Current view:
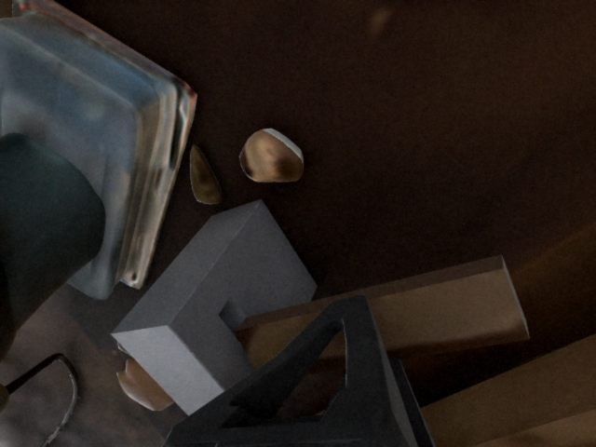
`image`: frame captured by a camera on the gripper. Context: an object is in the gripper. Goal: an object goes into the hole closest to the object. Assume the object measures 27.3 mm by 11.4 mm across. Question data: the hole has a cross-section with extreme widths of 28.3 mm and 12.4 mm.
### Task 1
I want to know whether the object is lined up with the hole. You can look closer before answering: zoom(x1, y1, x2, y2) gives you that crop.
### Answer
zoom(130, 117, 460, 447)
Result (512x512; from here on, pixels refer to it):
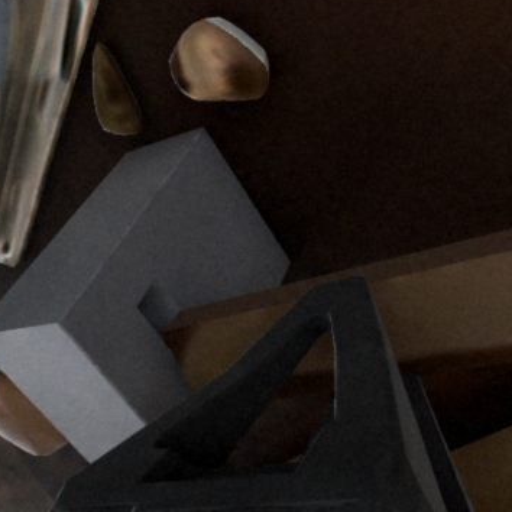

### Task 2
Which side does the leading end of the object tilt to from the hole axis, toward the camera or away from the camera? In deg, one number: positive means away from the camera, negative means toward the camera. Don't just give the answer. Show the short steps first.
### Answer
If it were straight, the object would be seen about 48° from end-on
It's seen about 54° from end-on
Its back end leans 54 - 48 = 6° away from the camera, so its leading end points toward the camera
Answer: -6

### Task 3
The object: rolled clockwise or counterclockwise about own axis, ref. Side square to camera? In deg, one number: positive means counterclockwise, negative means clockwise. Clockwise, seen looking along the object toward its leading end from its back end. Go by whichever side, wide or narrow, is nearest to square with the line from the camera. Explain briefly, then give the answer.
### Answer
Across its leading end, its midline runs from x=170, y=321 to x=210, y=399
Square to the camera, that would run from x=183, y=314 to x=198, y=408
So it's rolled about 28° counterclockwise
Answer: 28

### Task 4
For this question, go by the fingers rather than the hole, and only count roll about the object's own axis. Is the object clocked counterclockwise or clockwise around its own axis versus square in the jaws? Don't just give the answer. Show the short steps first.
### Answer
Across its leading end, its midline runs from x=170, y=321 to x=210, y=399
Square in the fingers, that would run from x=166, y=327 to x=214, y=391
So it's rolled about 12° clockwise
Answer: Clockwise

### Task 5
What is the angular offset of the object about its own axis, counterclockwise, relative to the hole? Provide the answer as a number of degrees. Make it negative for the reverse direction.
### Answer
-14

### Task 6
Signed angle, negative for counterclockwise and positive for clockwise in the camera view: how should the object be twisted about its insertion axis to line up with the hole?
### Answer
-14°
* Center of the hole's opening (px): x=172, y=324
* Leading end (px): x=191, y=360
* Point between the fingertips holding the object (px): x=363, y=322
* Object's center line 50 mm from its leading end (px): x=343, y=329
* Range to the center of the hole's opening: 21.4 cm
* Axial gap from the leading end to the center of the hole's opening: 6.1 mm
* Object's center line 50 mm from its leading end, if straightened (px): x=338, y=347
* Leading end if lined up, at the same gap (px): x=187, y=322
